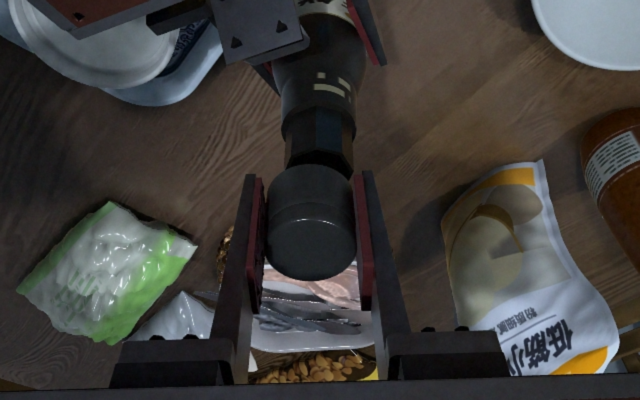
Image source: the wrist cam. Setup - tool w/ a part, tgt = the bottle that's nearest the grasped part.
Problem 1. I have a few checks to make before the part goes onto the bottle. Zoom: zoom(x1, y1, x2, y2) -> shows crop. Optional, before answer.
zoom(200, 110, 390, 300)
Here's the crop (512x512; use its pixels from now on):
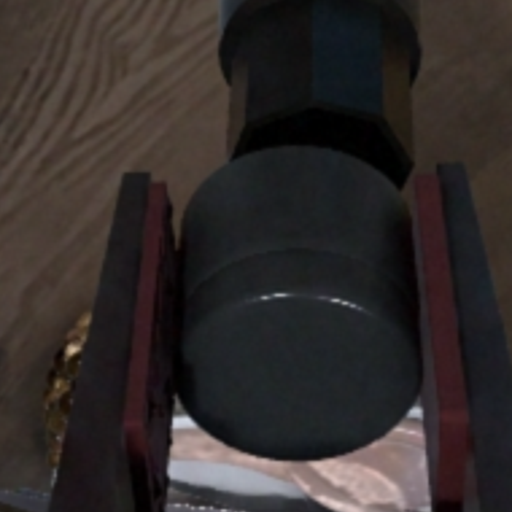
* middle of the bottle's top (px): (319, 170)
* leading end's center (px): (296, 240)
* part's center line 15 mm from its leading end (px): (297, 317)
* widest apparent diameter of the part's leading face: 235 px
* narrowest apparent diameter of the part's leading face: 179 px
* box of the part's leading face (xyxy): [179, 145, 414, 325]
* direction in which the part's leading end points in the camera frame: [-0.02, -0.64, 0.76]
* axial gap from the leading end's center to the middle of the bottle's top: 0.010 m
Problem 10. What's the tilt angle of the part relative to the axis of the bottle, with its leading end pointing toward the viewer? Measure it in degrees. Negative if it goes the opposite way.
-7
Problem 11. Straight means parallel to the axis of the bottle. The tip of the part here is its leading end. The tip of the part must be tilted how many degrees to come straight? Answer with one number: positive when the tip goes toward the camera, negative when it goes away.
+7°
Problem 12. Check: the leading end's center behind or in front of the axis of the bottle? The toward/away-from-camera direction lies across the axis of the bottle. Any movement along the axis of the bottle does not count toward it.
behind
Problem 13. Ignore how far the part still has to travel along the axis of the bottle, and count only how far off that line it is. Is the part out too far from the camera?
Yes
